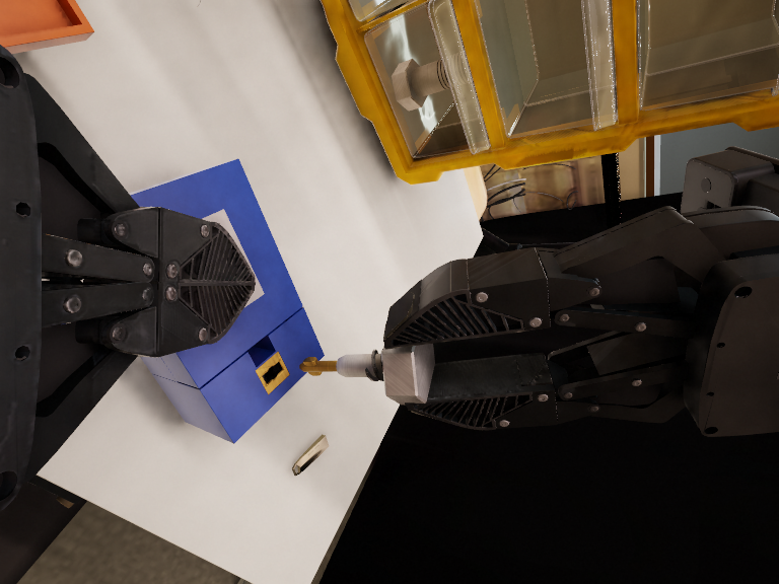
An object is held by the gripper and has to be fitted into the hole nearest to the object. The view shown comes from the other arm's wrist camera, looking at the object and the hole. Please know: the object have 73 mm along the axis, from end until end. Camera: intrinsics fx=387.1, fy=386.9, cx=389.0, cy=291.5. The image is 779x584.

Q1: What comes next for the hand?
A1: Tilt the object's tail end 11° toward the bottom of the picture and 12° to the near side, pivoting on its leading end. Shift the object 6.6 mm toward the bottom of the picture and 2.5 mm to the near side. Then guide it straight in.
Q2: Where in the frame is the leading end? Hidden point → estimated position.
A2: (300, 366)
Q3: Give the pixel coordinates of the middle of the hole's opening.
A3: (273, 372)
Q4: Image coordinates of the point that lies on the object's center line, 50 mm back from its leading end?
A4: (382, 365)
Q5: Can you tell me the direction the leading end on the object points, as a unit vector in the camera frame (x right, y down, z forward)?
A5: [-0.93, 0.08, 0.36]
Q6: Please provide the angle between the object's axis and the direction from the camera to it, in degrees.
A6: 56°
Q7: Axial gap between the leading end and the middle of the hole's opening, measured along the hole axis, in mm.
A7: 18.0 mm
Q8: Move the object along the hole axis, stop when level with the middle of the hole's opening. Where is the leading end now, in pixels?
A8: (279, 362)
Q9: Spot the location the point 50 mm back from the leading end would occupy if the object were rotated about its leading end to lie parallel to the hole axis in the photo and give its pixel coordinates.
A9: (370, 381)
